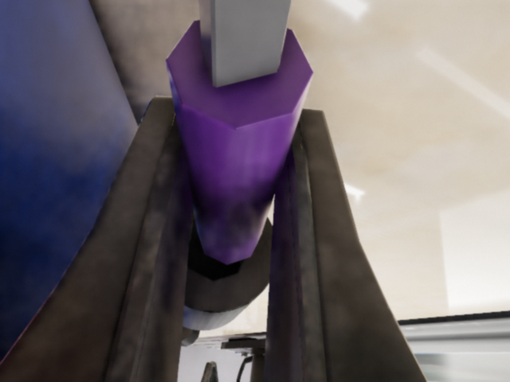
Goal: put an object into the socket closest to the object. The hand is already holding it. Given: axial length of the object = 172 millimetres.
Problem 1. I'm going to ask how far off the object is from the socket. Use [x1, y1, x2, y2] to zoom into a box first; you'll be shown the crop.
[100, 110, 310, 320]
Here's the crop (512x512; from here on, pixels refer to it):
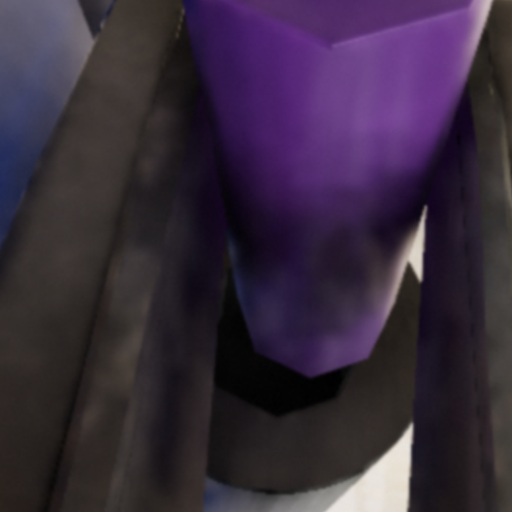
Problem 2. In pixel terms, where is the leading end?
(315, 301)
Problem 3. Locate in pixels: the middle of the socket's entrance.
(283, 331)
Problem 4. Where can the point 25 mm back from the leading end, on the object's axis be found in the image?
(322, 204)
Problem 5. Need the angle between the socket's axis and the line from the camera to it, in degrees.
18
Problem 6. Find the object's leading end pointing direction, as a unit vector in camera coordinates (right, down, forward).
[-0.08, 0.38, 0.92]
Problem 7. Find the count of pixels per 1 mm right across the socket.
10.0
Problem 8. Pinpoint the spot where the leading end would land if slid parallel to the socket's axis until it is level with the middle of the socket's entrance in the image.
(310, 314)
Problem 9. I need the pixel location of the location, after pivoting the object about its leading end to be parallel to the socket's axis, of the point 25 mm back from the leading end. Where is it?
(357, 194)
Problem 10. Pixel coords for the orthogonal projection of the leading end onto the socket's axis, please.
(287, 318)
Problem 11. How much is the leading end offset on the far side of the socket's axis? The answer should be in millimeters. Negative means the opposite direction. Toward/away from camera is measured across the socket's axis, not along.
2.6
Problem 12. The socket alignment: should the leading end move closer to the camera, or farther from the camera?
closer
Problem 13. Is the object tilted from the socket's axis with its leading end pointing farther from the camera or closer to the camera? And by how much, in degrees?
4° farther
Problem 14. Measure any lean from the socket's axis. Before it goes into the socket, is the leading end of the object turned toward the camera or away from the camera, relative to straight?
away
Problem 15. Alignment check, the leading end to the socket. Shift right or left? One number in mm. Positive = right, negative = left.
-2.0
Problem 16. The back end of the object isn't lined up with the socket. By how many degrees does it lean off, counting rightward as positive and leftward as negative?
-5°
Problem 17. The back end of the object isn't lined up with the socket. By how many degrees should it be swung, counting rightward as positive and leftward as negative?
+5°
